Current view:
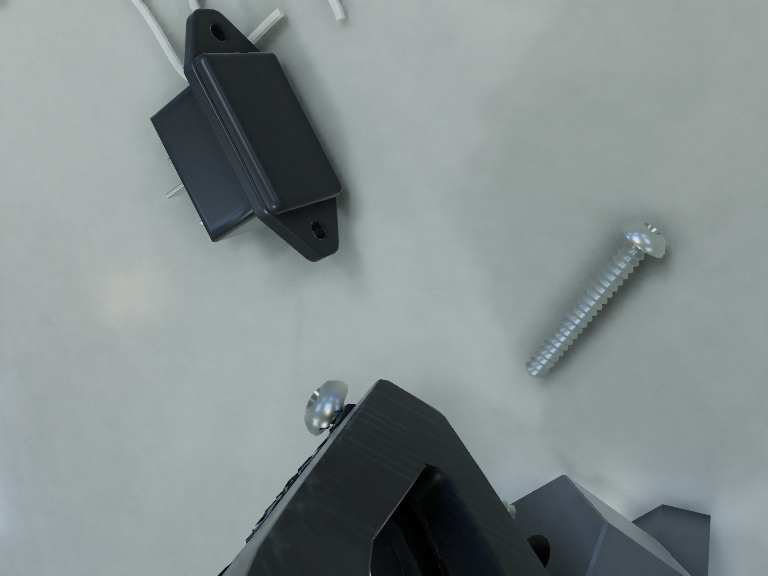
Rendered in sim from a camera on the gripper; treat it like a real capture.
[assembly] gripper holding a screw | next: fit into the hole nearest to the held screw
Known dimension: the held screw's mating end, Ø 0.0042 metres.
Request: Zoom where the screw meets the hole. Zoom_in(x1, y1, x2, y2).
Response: zoom_in(450, 406, 620, 576)
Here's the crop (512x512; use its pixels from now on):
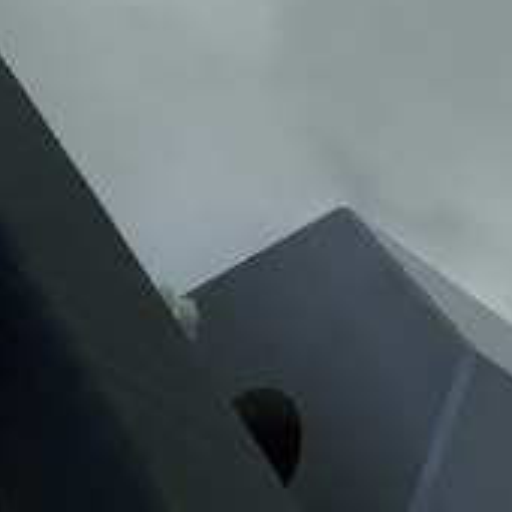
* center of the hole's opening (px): (243, 459)
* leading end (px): (185, 348)
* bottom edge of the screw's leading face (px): (162, 388)
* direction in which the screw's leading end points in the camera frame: [0.80, 0.54, 0.24]
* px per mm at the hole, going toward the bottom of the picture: 20.8
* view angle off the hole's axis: 52.8°
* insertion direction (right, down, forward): [0.76, 0.57, 0.32]
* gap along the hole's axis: 8.6 mm
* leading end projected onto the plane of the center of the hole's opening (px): (313, 434)
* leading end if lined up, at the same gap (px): (117, 376)
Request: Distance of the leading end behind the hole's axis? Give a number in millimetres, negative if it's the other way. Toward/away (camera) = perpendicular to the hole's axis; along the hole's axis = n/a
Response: -3.5
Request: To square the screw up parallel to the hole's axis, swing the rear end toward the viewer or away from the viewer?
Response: toward
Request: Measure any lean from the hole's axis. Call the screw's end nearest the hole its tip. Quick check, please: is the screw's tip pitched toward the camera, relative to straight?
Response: Yes
